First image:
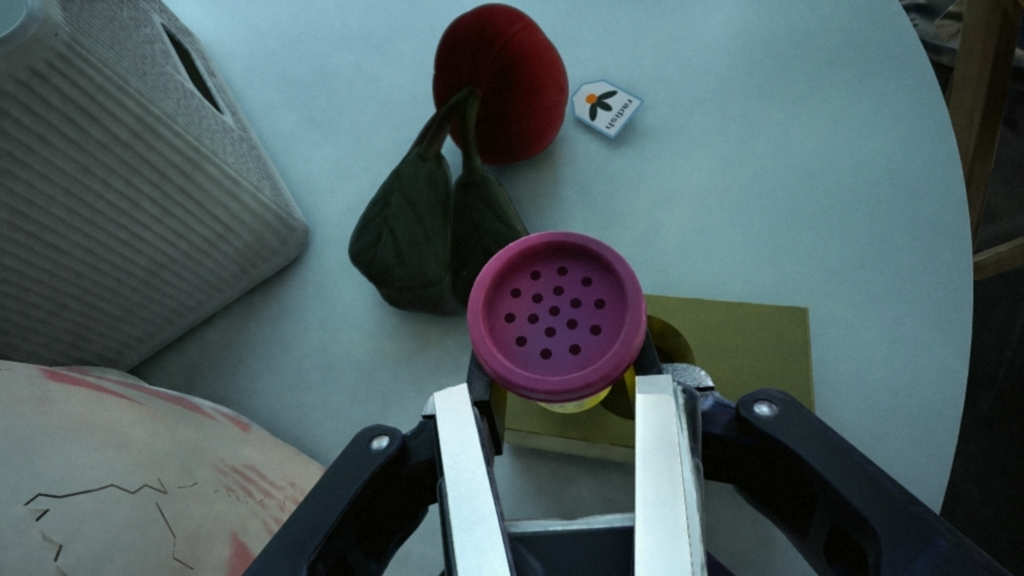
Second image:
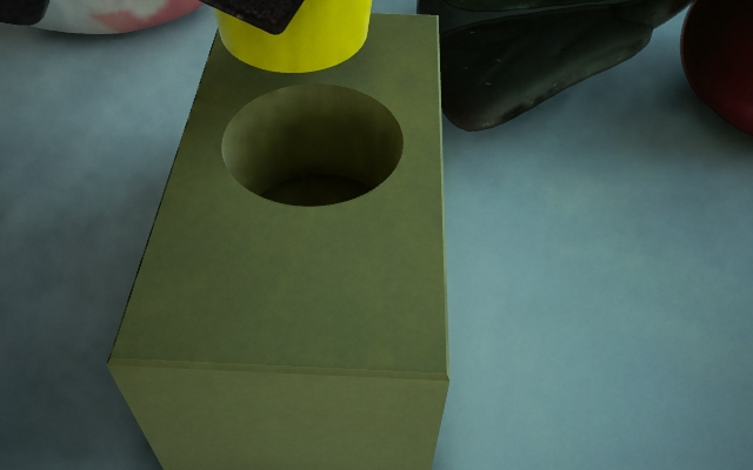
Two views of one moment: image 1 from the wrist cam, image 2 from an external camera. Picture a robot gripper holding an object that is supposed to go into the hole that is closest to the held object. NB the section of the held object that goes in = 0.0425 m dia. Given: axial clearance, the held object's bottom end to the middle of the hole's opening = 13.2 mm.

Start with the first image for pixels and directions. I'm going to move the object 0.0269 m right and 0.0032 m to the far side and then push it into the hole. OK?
Yes. It's already straight, so go ahead.
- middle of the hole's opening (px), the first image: (638, 365)
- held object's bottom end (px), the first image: (567, 364)
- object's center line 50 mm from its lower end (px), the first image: (554, 312)
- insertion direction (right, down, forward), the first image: [0.17, 0.42, 0.89]
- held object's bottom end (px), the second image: (294, 28)
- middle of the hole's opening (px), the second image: (313, 140)
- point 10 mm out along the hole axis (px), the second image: (311, 107)
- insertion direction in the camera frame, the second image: [-0.02, 0.65, 0.76]
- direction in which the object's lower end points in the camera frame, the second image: [-0.04, 0.64, 0.76]
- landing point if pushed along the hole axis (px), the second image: (297, 72)
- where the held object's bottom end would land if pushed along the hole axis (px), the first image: (569, 373)
